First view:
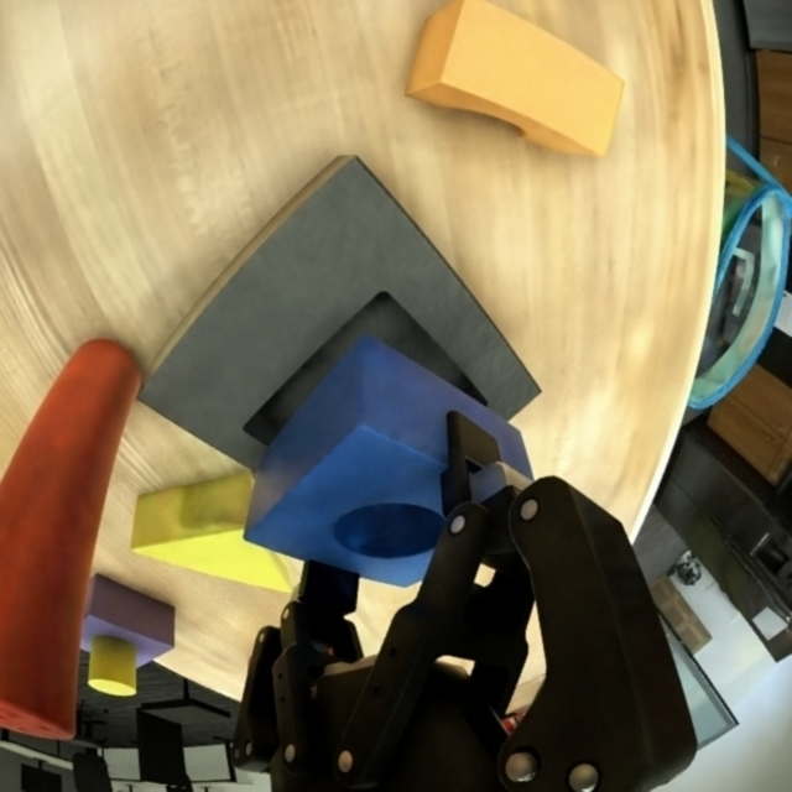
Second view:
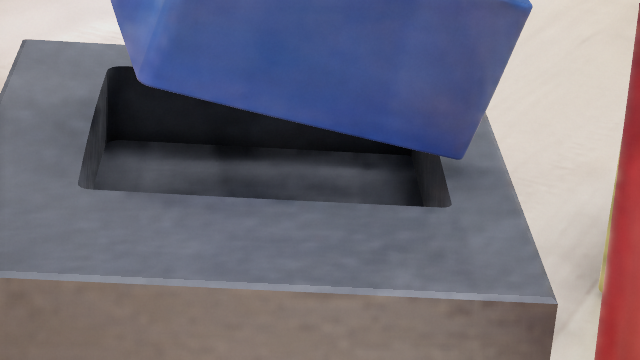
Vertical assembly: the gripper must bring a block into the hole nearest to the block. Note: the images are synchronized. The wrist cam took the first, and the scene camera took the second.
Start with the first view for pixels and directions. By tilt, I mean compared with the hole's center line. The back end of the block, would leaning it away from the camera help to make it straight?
No
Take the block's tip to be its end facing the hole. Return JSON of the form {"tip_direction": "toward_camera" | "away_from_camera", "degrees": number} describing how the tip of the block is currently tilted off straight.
{"tip_direction": "toward_camera", "degrees": 4}
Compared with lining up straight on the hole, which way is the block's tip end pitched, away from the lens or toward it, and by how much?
Toward the lens, 4°
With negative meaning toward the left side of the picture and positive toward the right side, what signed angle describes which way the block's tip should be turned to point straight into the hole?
-17°
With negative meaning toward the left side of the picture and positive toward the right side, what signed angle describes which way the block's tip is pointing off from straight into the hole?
+17°
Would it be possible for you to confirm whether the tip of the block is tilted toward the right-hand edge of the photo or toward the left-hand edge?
It is tilted toward the right-hand edge.
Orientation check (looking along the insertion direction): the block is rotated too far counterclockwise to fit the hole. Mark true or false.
True
